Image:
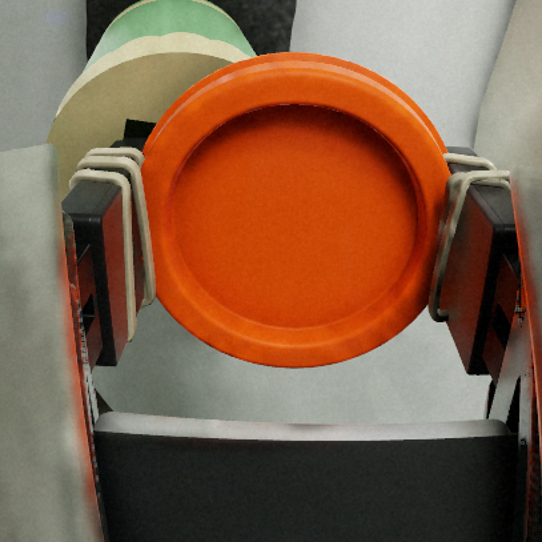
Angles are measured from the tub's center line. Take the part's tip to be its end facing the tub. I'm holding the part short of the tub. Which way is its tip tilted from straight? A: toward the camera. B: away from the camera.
B
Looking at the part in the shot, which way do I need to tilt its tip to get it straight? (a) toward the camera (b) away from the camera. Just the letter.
a
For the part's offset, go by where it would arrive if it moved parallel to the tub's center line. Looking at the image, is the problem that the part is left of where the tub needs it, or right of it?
It's right of it.
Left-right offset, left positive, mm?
-18.2 mm
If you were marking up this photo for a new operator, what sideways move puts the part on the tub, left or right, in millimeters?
Left, 18.2 mm
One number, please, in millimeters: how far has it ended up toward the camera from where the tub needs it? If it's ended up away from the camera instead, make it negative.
-2.3 mm
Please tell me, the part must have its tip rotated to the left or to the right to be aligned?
To the left.
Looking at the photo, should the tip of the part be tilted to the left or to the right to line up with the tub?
To the left.
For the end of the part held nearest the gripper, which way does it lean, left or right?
left
